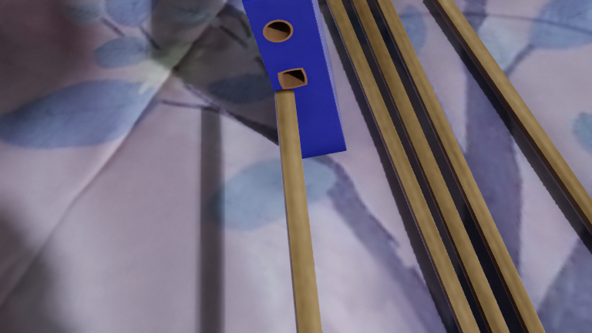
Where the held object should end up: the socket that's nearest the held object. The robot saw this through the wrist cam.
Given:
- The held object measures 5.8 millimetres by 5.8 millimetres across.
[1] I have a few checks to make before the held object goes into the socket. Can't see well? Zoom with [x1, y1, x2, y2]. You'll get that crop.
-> [210, 10, 370, 170]
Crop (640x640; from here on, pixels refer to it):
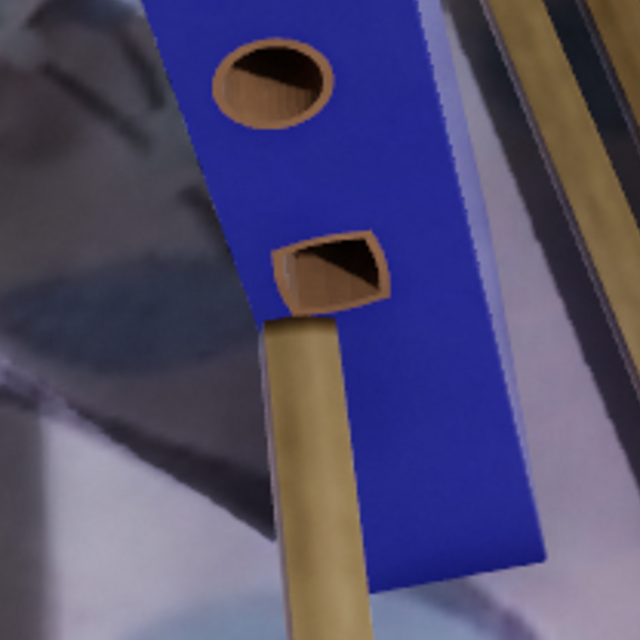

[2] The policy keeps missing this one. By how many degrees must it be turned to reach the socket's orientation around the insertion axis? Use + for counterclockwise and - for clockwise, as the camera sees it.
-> 13°

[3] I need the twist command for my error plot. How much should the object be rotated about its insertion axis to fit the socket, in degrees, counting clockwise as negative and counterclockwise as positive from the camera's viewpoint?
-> 13°

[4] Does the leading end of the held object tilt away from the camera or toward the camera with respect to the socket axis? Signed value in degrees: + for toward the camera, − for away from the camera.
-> -1

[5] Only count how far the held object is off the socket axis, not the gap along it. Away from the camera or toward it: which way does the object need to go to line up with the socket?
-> away

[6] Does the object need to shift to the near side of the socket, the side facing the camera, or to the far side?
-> far
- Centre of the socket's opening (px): (331, 274)
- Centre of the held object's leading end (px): (297, 335)
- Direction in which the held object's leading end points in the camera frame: [-0.09, -0.81, 0.58]
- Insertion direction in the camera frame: [-0.09, -0.82, 0.56]
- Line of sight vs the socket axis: 48°
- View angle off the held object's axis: 48°
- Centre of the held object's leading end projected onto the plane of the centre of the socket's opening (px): (288, 246)
